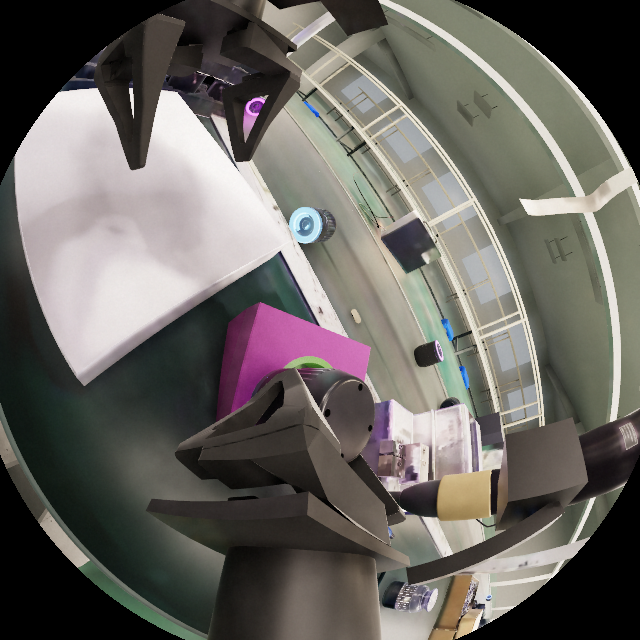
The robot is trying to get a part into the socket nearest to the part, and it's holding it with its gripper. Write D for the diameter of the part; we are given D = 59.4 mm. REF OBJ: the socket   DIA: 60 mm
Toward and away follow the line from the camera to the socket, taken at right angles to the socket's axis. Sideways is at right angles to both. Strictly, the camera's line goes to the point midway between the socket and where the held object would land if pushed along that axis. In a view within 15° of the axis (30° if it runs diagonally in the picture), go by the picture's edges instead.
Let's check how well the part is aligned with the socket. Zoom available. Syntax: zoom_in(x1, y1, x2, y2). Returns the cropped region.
zoom_in(130, 290, 380, 540)
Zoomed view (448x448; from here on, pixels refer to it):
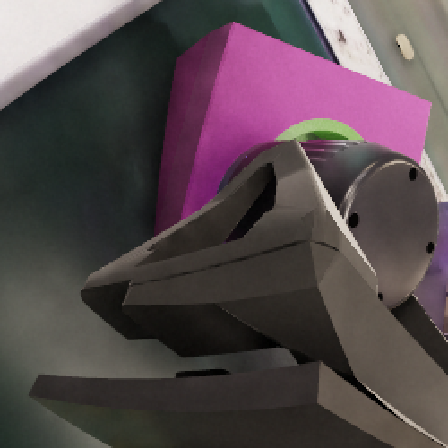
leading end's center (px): x=273, y=208
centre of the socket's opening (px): x=320, y=193
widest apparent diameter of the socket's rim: 126 px
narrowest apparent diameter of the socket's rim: 106 px
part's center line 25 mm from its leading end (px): x=312, y=218
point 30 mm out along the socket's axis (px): x=360, y=205
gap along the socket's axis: 9 mm
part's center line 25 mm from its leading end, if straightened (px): x=304, y=222
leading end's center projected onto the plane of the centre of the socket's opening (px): x=263, y=204

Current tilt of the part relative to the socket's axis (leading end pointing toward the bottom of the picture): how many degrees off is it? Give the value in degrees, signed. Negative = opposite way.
5

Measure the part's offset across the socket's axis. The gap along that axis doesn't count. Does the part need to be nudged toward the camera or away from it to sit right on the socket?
Away from it

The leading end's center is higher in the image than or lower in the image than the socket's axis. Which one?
lower

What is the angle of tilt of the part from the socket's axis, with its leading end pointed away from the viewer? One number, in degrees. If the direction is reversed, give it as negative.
-7

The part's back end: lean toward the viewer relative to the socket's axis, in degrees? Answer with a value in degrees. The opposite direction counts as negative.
-7
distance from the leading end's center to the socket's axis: 29 mm
